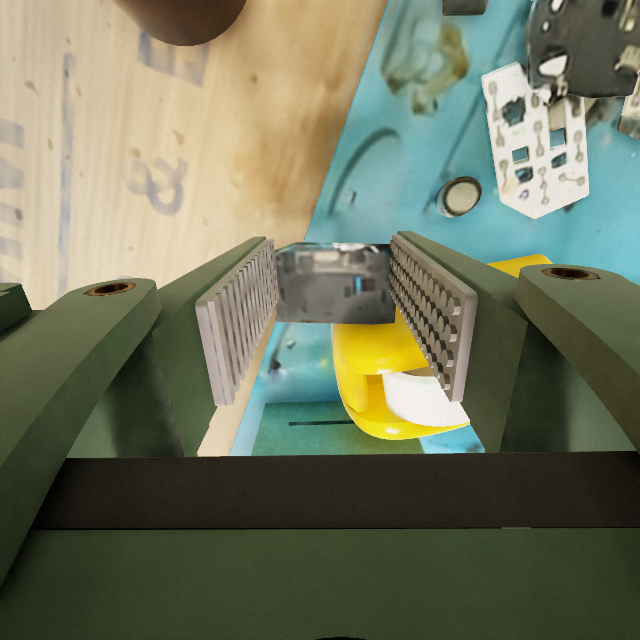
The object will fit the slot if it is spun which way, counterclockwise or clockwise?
counterclockwise

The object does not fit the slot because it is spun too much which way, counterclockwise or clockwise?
clockwise

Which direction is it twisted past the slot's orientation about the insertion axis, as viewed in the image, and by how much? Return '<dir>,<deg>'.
clockwise,7.1

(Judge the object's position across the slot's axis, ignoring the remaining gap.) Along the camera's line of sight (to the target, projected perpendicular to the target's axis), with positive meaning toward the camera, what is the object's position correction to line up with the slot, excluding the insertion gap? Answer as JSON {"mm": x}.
{"mm": -11.9}

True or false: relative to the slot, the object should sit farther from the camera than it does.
True

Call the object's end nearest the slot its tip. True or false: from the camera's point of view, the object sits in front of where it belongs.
True

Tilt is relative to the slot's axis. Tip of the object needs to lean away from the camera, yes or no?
No

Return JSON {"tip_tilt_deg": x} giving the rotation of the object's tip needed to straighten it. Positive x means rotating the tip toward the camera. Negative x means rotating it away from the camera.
{"tip_tilt_deg": 9.3}

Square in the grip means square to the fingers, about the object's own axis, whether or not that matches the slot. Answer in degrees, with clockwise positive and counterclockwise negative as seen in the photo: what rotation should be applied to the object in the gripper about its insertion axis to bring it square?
-6.2°

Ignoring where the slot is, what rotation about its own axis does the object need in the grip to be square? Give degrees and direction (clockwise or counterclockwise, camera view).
6.2° counterclockwise

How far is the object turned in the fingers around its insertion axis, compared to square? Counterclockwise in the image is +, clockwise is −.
-6.2°
